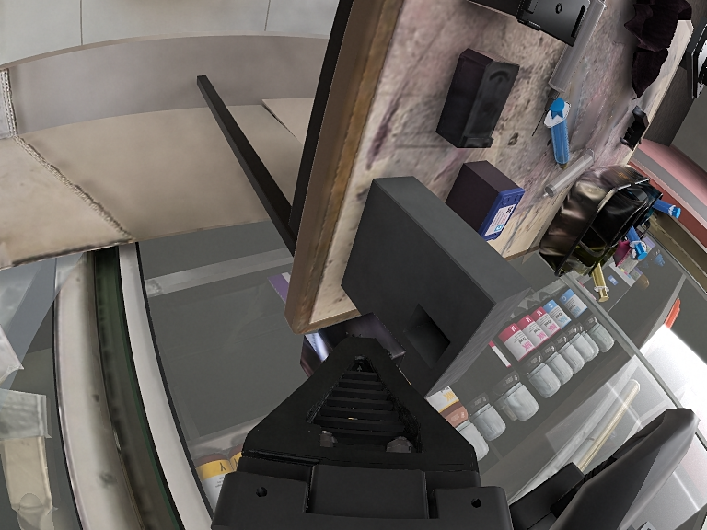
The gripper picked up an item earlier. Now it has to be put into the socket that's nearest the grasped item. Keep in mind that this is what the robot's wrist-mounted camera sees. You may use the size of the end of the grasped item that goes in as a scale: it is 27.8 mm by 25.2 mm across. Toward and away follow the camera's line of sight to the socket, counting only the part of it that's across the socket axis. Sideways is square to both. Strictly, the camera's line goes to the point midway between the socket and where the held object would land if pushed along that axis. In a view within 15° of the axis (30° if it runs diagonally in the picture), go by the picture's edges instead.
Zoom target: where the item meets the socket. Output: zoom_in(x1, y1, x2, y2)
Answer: zoom_in(350, 300, 500, 450)
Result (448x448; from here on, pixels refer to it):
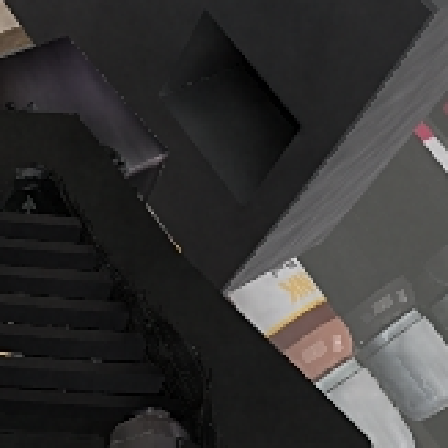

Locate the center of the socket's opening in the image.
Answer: [225, 110]

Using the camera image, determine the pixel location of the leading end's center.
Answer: [98, 141]

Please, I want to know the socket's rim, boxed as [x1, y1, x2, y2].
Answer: [158, 8, 302, 208]

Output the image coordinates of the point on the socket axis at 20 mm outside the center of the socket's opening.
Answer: [141, 145]

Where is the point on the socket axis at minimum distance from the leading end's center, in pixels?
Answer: [96, 163]

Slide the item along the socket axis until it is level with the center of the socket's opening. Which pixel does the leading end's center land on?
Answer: [228, 88]

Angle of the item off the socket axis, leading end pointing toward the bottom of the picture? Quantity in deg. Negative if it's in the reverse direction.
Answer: -1

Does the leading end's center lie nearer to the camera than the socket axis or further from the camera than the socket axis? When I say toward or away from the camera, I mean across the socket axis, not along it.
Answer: Nearer

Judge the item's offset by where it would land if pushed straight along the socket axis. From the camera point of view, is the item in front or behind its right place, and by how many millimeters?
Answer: In front, 3.3 mm

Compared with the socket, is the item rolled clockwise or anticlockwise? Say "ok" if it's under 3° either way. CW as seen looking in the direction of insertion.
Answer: Anticlockwise

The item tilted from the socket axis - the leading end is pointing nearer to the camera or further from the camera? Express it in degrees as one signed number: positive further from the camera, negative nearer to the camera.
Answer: 1

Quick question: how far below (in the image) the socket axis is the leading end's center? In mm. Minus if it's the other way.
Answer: -3.4

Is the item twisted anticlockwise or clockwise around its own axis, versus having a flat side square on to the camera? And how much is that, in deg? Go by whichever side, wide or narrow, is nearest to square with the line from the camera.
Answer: Anticlockwise, 30°

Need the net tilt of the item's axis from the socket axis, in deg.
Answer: 2°
